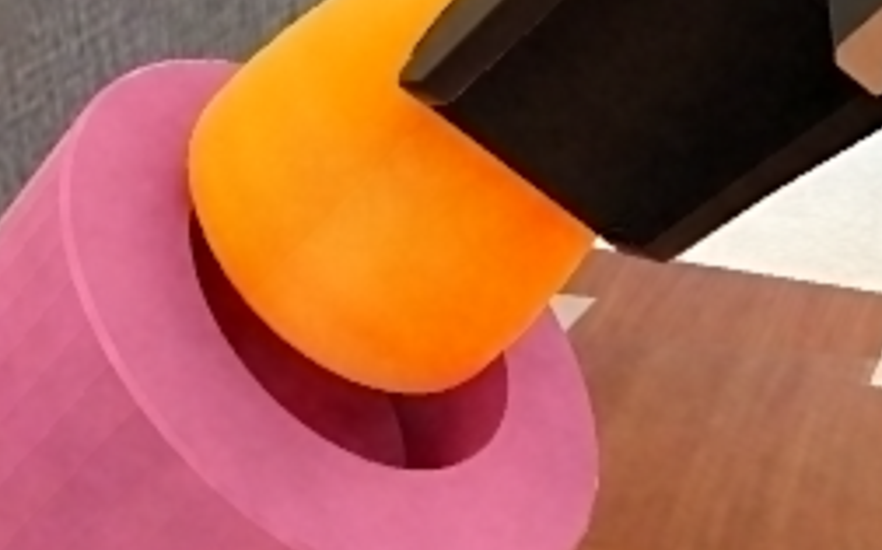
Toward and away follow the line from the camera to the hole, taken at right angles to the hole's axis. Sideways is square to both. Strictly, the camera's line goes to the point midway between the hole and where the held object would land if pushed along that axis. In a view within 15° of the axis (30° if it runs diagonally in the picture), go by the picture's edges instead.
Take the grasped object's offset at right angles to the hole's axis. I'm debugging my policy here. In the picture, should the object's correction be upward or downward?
Downward

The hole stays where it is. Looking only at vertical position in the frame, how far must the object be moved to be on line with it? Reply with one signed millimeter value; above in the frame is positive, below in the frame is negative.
-5.1 mm

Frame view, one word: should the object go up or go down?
down

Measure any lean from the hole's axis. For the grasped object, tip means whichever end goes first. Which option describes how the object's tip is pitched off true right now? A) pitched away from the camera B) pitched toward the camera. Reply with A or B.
A

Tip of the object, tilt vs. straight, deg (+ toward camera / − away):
-3°

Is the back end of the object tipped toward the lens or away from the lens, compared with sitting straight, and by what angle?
Toward the lens, 3°
